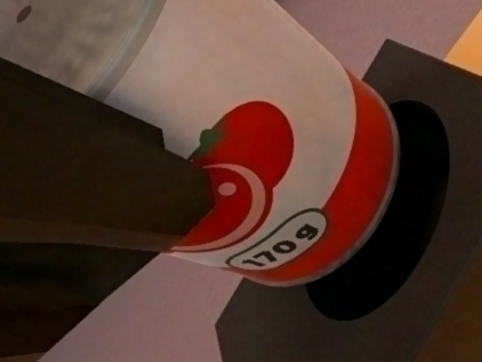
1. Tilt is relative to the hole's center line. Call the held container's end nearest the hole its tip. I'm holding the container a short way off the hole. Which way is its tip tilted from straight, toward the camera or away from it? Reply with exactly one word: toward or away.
away

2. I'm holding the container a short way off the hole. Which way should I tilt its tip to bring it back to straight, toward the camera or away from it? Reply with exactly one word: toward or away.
toward

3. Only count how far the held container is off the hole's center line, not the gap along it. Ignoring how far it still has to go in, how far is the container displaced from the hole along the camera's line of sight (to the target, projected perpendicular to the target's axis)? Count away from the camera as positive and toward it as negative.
+7 mm
